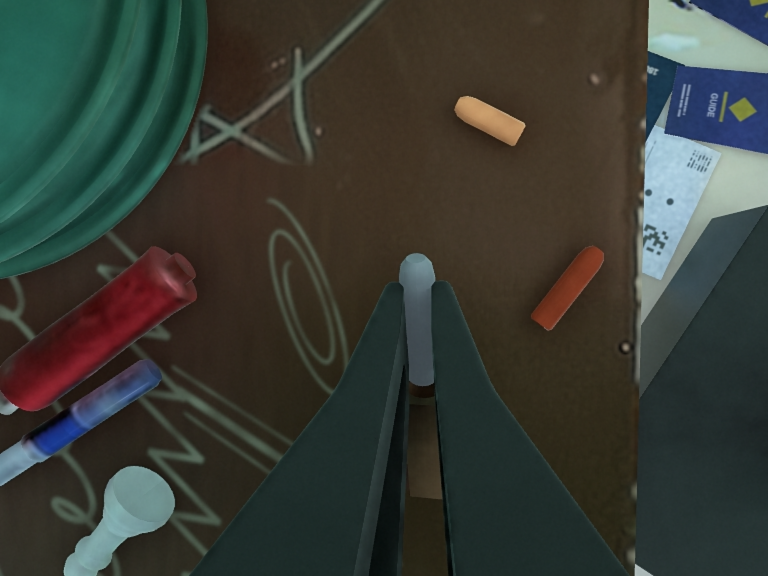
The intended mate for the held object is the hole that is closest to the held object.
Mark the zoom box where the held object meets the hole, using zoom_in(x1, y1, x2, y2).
zoom_in(350, 220, 550, 420)
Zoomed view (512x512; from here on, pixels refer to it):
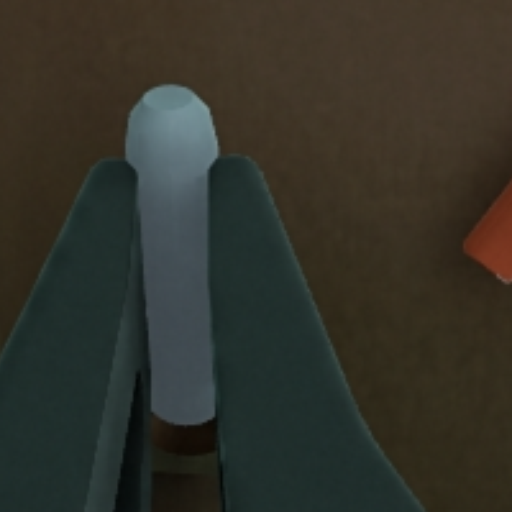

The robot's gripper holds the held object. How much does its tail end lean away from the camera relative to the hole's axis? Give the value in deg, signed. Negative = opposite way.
-6

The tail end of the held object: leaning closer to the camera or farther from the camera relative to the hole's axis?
closer

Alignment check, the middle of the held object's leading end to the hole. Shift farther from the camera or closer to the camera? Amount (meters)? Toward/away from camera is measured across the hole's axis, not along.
closer, 0.0002 m

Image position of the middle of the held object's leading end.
[187, 402]

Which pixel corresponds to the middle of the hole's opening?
[192, 427]

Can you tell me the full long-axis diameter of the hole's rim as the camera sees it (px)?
94 px

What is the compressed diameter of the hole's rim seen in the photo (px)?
54 px

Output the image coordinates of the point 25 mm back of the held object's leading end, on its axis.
[170, 133]

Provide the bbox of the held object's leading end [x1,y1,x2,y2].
[146, 375, 229, 430]

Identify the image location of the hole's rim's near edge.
[193, 455]

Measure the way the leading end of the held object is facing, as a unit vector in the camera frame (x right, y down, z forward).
[0.08, 0.85, 0.53]

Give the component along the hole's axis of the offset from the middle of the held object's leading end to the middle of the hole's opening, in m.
0.0024 m

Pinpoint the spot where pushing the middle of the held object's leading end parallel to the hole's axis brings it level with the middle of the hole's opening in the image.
[189, 426]
